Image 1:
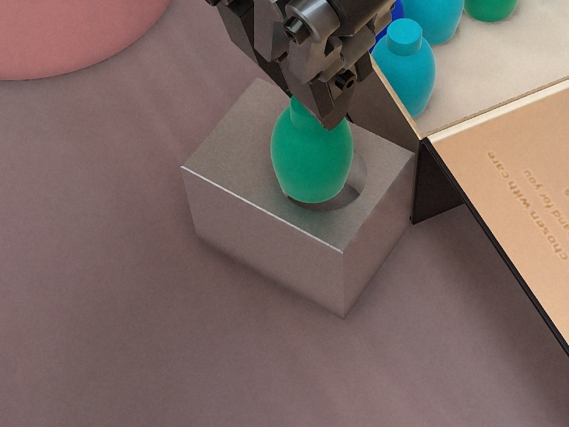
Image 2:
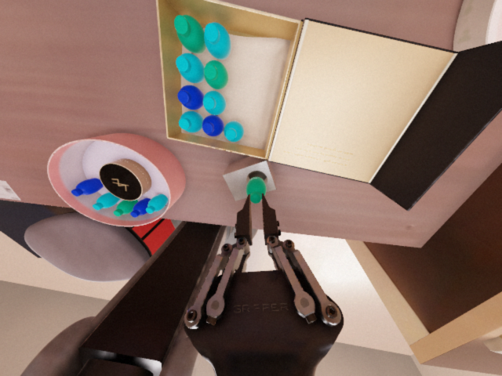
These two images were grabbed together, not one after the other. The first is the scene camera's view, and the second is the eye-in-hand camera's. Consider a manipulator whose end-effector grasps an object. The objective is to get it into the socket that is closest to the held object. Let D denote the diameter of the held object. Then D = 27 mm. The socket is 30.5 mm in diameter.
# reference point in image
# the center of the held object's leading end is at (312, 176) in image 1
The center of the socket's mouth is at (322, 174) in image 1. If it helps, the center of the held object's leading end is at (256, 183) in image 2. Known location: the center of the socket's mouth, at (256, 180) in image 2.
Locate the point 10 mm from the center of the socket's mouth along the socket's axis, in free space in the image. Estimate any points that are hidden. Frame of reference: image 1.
(322, 157)
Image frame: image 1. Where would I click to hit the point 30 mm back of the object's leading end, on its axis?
(311, 122)
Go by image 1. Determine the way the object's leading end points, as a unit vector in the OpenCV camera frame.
[0.03, 0.53, 0.85]
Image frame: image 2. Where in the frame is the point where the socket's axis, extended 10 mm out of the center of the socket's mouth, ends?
(256, 183)
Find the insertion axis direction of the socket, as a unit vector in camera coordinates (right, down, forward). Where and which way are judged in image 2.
[0.08, -0.48, 0.87]
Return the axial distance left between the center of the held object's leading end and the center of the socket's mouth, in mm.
1.9 mm
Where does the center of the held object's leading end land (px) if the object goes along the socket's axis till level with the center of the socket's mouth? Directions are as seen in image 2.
(256, 183)
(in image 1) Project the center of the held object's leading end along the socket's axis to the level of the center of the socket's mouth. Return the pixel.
(312, 179)
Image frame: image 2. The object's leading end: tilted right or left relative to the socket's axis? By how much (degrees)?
left, 1.1°
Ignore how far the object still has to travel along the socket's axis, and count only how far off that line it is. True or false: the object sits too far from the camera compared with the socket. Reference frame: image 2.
True
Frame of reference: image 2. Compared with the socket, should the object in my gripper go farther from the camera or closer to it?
It should go closer to the camera.
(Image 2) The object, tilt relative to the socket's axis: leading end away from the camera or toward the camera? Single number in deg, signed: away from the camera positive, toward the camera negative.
1.0
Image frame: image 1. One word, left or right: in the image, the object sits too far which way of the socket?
left
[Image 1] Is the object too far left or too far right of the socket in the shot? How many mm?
Left, 3.6 mm
